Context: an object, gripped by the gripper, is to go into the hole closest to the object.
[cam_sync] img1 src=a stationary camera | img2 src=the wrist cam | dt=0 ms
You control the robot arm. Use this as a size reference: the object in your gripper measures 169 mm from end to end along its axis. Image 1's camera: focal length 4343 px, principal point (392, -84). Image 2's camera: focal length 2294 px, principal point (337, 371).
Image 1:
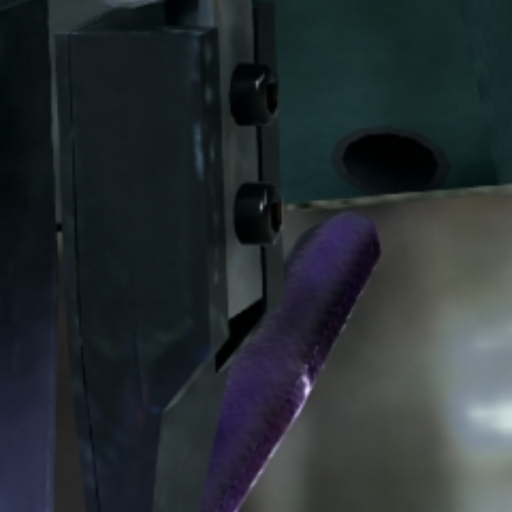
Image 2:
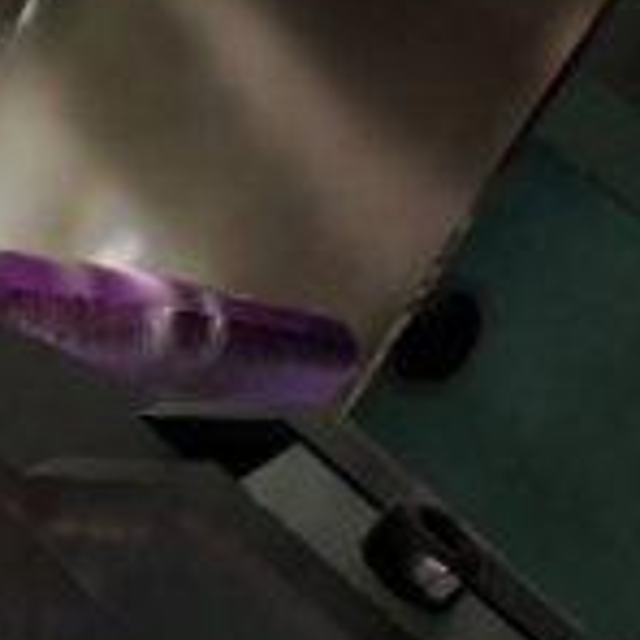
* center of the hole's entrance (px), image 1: (390, 162)
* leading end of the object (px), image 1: (356, 221)
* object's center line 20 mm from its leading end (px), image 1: (298, 316)
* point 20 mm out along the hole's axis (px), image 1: (353, 256)
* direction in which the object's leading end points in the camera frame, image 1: [0.27, -0.40, 0.87]
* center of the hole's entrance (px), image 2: (435, 338)
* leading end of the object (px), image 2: (344, 366)
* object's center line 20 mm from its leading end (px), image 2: (219, 352)
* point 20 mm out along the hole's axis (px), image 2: (313, 333)
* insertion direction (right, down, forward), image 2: [0.53, 0.01, 0.85]
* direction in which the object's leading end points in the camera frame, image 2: [0.46, 0.05, 0.89]
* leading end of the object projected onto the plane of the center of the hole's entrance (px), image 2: (458, 367)
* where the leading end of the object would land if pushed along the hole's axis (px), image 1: (390, 133)
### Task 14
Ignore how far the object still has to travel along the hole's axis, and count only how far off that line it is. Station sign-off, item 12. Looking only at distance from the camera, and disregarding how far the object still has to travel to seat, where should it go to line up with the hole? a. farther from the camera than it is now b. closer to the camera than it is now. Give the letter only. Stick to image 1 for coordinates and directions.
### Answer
a
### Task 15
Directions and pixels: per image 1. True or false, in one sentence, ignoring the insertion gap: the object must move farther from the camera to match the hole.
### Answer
True, it must move farther from the camera.
